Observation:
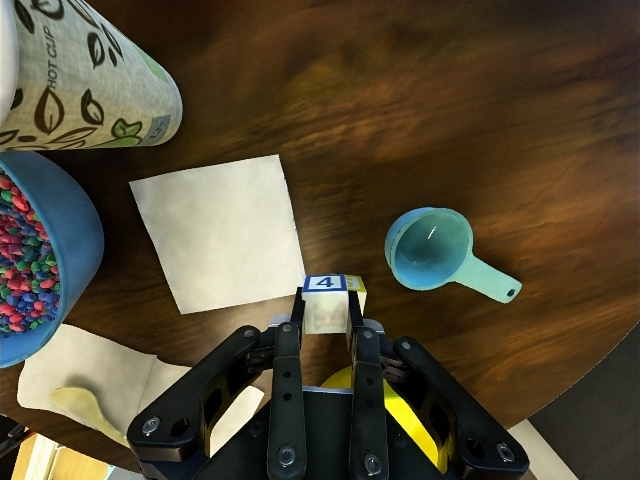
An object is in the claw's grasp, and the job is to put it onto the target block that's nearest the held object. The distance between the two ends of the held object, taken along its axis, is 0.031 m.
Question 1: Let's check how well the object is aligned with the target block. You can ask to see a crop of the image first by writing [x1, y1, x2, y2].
[260, 230, 400, 370]
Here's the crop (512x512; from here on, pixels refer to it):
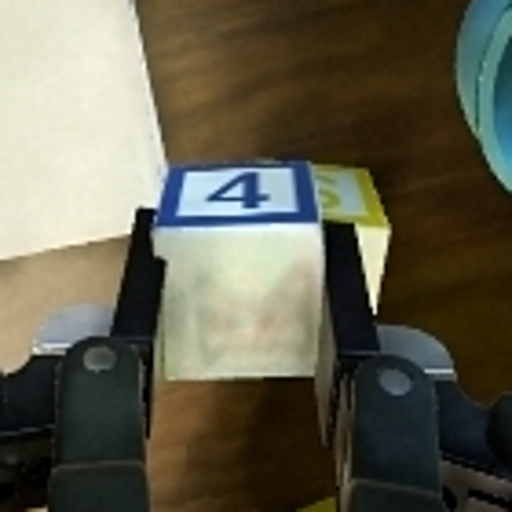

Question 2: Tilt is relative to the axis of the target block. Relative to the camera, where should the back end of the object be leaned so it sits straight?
Away from the camera

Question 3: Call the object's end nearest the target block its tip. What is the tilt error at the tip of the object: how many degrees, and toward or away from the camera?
5° away from the camera

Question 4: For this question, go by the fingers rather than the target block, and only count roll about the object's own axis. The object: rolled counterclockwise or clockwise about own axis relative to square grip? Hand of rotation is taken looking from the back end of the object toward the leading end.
Counterclockwise

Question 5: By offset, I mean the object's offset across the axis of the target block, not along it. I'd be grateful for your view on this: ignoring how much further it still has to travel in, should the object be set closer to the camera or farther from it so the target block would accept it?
farther

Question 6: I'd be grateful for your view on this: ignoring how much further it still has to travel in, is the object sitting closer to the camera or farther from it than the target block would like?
closer

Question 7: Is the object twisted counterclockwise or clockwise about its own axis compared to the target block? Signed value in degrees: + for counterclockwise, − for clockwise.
10
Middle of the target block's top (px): (313, 282)
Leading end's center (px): (243, 229)
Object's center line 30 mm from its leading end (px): (243, 302)
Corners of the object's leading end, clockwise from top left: (167, 164), (311, 157), (317, 291), (178, 298)
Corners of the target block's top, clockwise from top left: (253, 215), (392, 228), (371, 347), (238, 335)
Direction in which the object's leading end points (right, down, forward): [0.03, -0.21, 0.98]
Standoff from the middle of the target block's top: 2.3 mm
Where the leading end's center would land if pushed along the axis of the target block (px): (243, 223)
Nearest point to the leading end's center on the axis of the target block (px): (315, 288)
